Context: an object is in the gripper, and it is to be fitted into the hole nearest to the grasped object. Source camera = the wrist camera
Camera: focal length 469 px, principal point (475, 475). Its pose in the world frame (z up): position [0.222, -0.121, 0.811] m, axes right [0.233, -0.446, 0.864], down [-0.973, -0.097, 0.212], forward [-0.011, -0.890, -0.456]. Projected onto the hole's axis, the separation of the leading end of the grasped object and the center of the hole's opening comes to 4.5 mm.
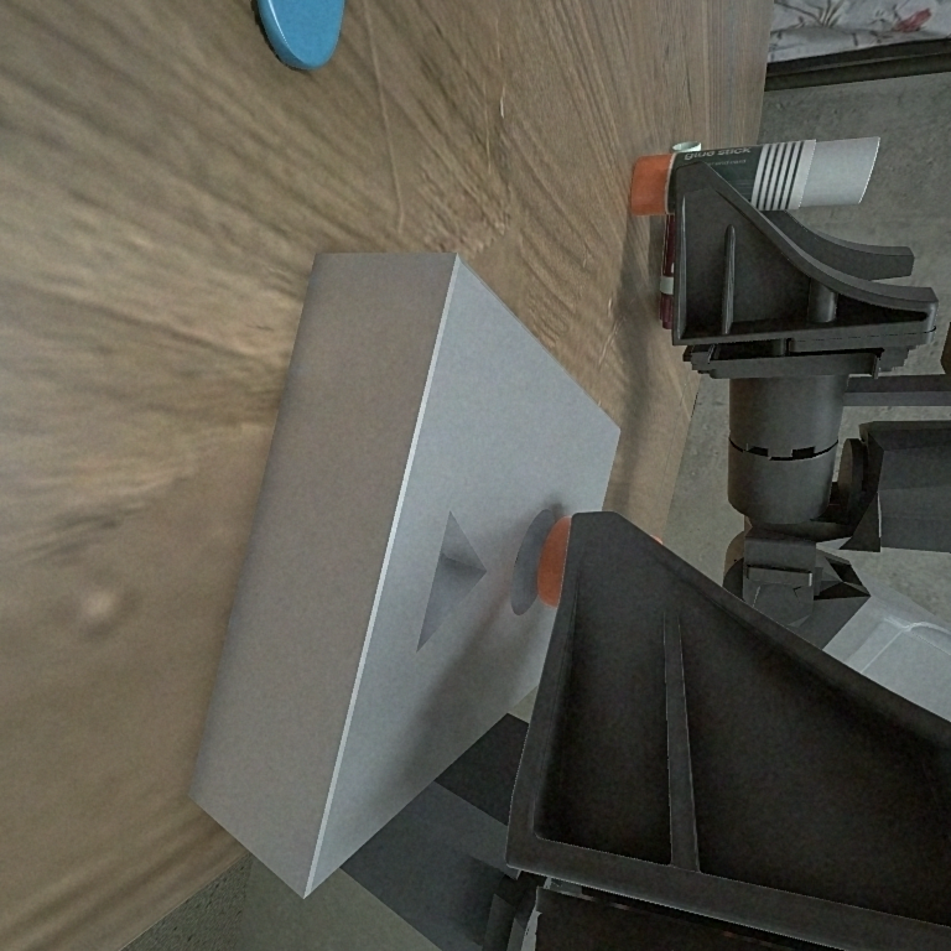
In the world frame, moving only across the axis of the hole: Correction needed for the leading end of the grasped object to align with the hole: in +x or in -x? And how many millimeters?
1.2 mm -x
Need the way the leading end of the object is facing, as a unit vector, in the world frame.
[-0.03, -0.13, -0.99]
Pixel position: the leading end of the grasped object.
(559, 560)
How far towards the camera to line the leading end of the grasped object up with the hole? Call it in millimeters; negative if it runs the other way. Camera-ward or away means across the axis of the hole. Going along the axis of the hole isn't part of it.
+8.4
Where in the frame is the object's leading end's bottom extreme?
(547, 605)
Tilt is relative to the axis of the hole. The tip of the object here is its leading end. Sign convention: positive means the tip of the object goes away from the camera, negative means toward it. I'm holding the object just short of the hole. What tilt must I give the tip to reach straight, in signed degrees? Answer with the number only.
-8
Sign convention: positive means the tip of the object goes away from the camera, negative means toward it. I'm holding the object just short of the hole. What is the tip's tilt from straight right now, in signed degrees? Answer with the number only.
8
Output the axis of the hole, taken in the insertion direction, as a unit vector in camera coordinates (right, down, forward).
[-0.86, -0.21, 0.46]
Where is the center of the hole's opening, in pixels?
(534, 561)
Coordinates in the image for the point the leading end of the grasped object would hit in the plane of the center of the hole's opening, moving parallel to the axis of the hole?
(545, 555)
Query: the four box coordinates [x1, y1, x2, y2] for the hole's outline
[510, 509, 555, 614]
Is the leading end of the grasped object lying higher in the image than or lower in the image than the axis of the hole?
higher
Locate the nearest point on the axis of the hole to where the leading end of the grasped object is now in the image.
(549, 566)
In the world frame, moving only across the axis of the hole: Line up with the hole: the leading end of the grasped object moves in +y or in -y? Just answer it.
+y
